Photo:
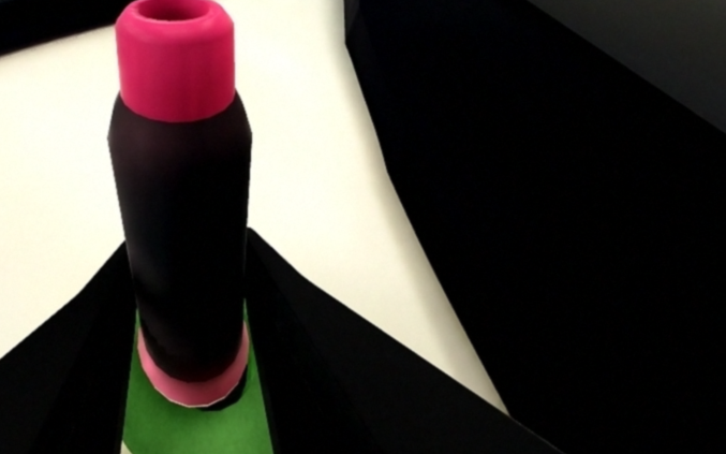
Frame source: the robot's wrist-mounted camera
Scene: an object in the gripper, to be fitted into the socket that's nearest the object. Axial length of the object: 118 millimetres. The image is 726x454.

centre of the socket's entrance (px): (205, 344)
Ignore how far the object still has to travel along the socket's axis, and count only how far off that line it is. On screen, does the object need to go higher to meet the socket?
Yes
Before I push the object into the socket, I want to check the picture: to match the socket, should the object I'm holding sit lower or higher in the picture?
higher
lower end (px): (193, 339)
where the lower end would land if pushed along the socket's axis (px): (193, 350)
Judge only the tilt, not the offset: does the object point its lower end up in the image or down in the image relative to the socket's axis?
down
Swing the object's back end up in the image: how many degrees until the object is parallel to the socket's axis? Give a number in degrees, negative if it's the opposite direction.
-9
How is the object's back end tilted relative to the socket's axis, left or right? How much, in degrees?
0°
